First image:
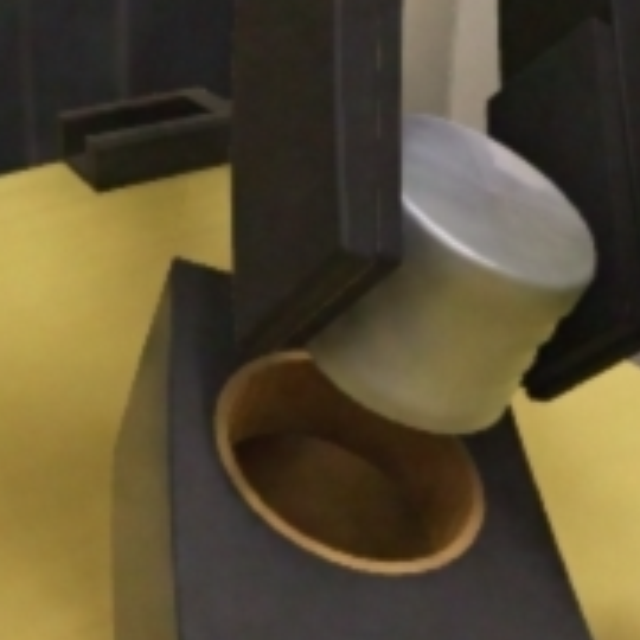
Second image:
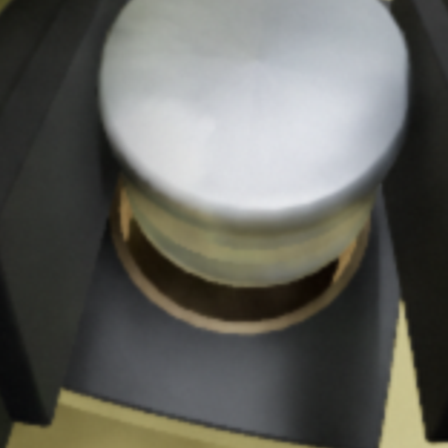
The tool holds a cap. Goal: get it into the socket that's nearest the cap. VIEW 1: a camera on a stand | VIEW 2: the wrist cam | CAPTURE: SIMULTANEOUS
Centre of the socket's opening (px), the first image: [353, 454]
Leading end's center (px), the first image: [395, 347]
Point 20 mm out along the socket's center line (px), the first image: [414, 329]
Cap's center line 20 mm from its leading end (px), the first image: [478, 208]
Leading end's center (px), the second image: [251, 168]
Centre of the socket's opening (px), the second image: [241, 206]
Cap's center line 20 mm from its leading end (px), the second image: [256, 75]
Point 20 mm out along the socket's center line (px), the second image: [254, 139]
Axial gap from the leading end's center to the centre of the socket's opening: 16 mm
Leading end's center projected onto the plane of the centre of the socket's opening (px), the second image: [241, 217]
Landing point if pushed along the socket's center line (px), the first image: [348, 444]
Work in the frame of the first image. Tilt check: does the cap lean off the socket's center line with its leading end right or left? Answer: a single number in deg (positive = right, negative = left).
-3
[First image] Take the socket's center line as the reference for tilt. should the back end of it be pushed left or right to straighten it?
left
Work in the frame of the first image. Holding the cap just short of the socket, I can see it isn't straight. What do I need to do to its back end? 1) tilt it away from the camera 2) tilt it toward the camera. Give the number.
2
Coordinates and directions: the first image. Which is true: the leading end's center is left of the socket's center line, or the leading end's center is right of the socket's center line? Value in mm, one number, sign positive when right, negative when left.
-1
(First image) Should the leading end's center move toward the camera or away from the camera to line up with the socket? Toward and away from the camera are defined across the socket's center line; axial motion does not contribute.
Toward
